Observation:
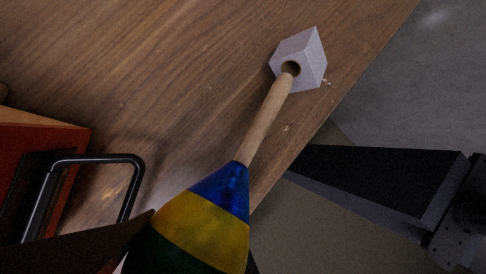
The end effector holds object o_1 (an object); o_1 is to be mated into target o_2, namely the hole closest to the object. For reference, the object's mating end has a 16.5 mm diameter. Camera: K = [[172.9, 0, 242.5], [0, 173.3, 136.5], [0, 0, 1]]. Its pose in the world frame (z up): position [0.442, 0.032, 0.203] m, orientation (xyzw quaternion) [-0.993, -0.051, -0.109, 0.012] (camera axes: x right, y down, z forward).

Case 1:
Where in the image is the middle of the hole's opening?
[290, 69]
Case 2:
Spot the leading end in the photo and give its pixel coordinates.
[286, 77]
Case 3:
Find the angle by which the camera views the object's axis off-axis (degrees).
40 degrees
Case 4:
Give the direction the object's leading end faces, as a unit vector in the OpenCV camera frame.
[0.45, -0.77, 0.46]
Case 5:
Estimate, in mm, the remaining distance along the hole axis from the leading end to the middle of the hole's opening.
7 mm
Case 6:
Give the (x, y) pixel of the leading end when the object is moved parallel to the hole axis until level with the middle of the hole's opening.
[289, 72]
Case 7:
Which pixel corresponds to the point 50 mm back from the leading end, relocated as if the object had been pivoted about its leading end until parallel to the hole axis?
[268, 116]
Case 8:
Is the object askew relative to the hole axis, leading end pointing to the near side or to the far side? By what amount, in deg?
0 degrees
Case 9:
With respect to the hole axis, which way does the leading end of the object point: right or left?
Right
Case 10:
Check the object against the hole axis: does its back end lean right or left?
Left
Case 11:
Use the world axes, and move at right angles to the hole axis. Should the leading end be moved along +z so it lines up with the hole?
Yes
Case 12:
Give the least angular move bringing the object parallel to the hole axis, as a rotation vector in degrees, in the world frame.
[0, 1, 2]
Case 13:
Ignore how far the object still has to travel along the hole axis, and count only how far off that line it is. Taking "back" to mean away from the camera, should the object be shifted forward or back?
forward
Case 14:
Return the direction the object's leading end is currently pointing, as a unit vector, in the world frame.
[0.45, 0.82, -0.34]
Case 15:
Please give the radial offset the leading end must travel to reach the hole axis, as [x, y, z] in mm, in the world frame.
[-0.4, 1.8, 4.0]
